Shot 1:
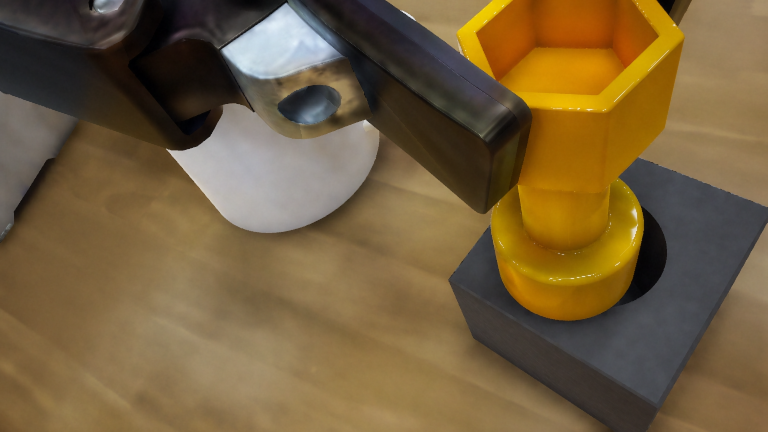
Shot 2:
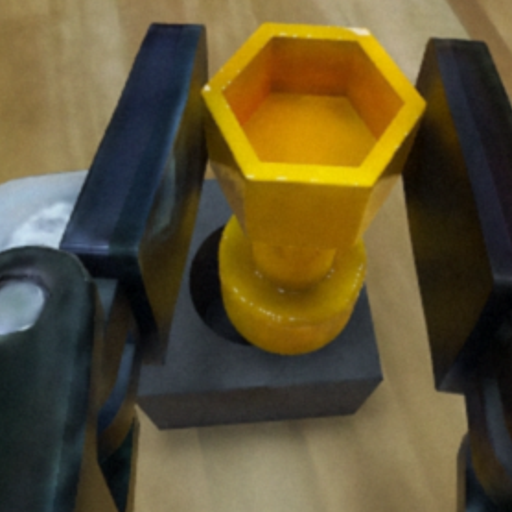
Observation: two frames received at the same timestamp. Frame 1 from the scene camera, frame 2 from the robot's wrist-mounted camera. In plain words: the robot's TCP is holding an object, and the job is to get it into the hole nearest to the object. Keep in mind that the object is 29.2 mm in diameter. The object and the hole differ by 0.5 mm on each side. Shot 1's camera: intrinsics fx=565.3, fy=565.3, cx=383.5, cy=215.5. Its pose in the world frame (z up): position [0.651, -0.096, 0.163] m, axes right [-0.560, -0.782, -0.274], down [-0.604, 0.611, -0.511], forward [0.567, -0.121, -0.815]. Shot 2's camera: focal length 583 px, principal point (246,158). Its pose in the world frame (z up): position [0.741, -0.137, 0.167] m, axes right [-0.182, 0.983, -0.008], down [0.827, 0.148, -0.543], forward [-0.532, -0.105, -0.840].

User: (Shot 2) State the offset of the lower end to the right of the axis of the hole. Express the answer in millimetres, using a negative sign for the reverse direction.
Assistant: 7

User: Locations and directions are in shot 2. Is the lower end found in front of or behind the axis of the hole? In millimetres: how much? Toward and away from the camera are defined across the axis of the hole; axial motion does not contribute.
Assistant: In front, 2 mm

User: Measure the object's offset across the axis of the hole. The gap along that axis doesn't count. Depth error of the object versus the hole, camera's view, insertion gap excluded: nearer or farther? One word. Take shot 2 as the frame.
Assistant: nearer

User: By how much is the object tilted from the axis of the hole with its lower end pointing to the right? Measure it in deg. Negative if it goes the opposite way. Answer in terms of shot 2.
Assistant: 0

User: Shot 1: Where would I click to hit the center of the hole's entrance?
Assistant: (593,246)

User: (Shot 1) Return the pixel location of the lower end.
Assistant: (564,261)

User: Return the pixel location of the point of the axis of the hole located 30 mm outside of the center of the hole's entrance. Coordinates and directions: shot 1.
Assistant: (597,169)

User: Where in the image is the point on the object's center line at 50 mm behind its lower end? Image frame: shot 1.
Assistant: (561,117)

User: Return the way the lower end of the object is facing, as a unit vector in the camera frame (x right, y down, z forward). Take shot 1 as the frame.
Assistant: [0.27, 0.51, 0.82]

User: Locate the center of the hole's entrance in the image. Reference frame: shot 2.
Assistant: (256,277)

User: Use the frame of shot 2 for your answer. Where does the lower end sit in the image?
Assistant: (287,289)

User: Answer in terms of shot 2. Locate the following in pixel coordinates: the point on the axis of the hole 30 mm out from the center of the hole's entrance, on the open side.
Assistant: (256,216)

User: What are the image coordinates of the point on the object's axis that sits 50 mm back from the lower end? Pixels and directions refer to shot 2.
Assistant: (303,168)

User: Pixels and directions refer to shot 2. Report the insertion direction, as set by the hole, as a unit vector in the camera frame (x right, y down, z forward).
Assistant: [0.01, 0.54, 0.84]

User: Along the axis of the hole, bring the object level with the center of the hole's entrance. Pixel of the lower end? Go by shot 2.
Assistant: (287,289)

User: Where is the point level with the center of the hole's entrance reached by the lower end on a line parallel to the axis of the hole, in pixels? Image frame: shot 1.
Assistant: (564,262)
